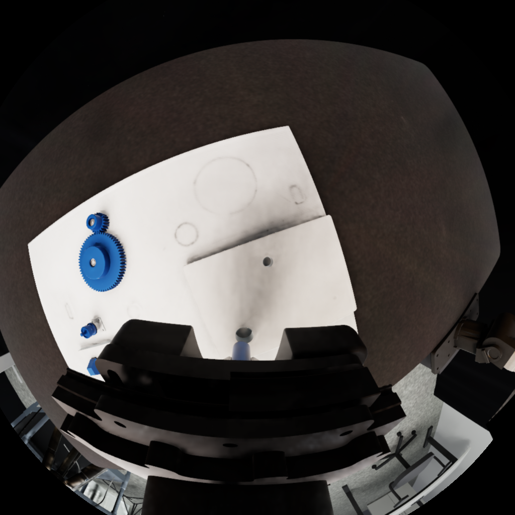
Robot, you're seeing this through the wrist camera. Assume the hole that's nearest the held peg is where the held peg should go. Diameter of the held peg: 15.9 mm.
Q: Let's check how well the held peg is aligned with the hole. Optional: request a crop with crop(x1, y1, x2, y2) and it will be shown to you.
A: crop(180, 300, 280, 400)
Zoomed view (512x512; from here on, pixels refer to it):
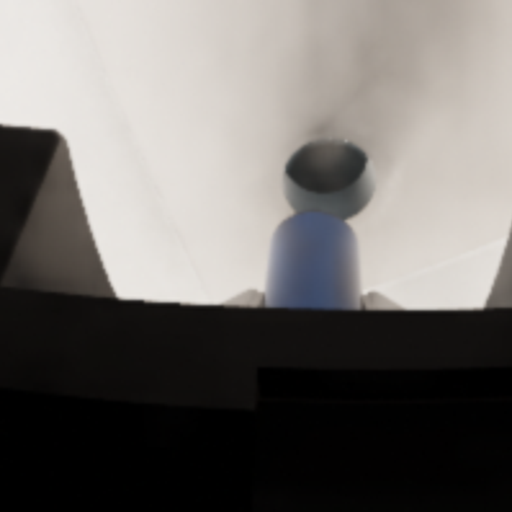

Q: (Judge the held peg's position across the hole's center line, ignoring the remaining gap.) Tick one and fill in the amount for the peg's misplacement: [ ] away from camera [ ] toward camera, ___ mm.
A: Away from camera, 7.6 mm

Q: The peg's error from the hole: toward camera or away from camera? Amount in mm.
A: Away from camera, 7.6 mm.

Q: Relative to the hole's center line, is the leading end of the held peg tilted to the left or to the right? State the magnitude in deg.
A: 3 degrees right

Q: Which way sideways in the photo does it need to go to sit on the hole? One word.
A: right

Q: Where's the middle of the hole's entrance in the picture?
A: (329, 181)

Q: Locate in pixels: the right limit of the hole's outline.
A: (375, 175)

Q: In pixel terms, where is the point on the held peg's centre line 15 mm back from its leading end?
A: (313, 288)

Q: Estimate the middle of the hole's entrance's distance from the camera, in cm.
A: 19.9 cm

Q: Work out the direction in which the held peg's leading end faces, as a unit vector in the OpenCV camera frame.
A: [-0.06, 0.00, 1.00]

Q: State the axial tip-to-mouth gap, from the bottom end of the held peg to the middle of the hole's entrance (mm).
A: 12.1

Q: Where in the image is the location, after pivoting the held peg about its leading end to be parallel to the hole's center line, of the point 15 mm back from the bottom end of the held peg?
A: (319, 289)

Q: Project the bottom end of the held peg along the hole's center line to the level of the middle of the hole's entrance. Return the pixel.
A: (311, 220)
